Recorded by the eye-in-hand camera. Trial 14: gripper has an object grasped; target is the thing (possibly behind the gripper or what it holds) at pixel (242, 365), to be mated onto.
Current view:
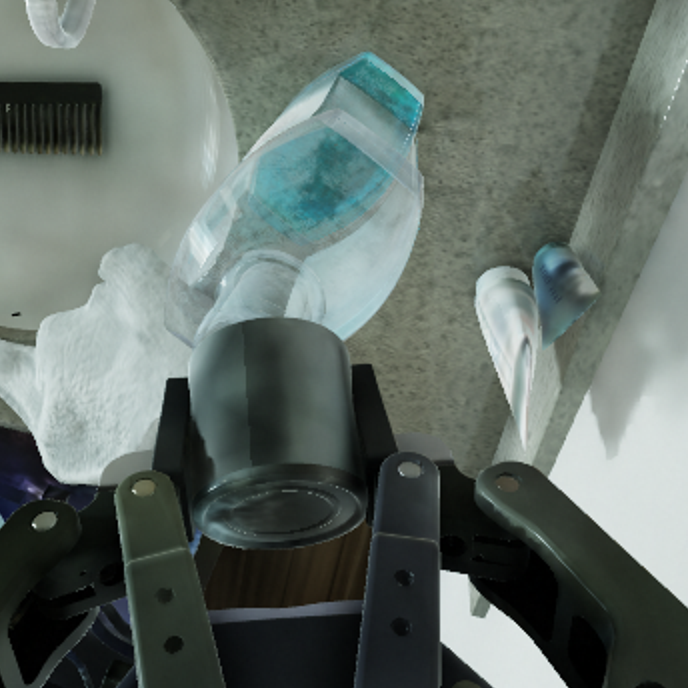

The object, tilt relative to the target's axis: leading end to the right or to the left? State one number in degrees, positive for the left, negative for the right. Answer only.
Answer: 21
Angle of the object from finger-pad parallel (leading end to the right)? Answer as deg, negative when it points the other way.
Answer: -1
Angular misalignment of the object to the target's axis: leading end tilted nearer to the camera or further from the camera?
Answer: nearer
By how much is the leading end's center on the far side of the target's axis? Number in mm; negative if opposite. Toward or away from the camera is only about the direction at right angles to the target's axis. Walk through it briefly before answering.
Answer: Leading end at (269, 365), target at (242, 365)
Gap along the axis ≈ 30.2 mm
Pushed straight on, it lands at (289, 310)
Its miss has a component of 68.0 px nearer to the camera
Scale that way ≈ 2.65 px/mm
Offset = 68.0 / 2.65 = 25.7 mm
So: -25.7
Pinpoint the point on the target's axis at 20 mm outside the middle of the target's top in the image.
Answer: (226, 402)
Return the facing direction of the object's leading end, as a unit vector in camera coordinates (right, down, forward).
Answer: [-0.08, -0.74, 0.67]
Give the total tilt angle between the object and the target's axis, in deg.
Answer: 26°
